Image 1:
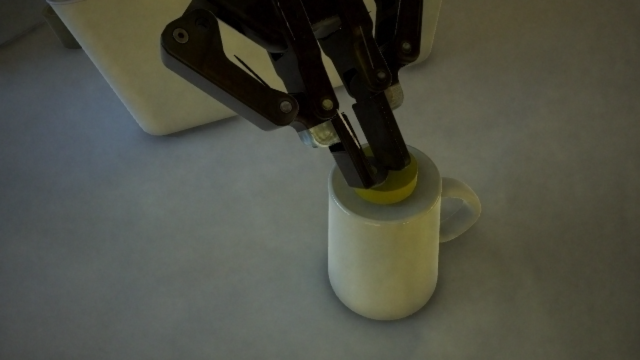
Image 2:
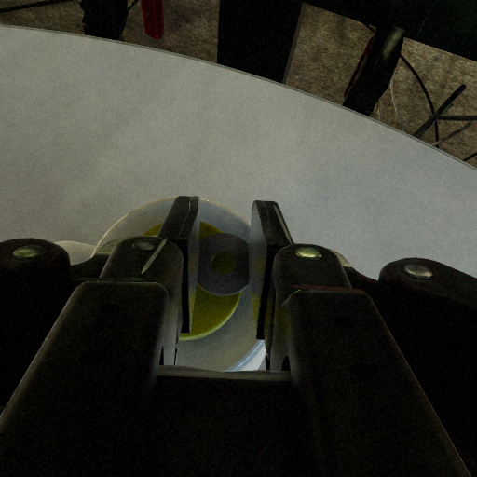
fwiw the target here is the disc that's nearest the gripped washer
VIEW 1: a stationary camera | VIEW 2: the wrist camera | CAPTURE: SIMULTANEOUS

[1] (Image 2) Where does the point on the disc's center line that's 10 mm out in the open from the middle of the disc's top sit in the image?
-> [181, 266]
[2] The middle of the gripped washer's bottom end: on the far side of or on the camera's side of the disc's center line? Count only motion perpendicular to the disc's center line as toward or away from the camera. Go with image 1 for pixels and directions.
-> Camera's side
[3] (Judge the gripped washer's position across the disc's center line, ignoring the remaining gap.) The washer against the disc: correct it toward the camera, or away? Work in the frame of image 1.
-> away
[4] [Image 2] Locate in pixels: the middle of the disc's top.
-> [183, 275]
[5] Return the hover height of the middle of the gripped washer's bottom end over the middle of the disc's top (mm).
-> 4.6 mm
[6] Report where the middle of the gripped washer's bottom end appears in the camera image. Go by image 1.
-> [369, 172]
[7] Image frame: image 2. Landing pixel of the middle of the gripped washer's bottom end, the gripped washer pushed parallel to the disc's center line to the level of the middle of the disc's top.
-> [222, 269]
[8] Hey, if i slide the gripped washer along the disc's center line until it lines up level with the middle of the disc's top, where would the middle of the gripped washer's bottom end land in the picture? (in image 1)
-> [369, 178]
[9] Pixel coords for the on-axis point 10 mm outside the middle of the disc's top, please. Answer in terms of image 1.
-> [384, 152]
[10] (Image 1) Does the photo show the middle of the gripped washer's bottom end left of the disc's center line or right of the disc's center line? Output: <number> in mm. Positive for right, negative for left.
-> -7.4
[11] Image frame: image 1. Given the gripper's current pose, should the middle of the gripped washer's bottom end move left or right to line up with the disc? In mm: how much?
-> Right, 7.4 mm
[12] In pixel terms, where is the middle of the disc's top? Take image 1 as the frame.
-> [383, 165]
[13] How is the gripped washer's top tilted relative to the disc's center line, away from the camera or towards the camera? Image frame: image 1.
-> Towards
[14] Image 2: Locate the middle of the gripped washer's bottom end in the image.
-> [223, 265]
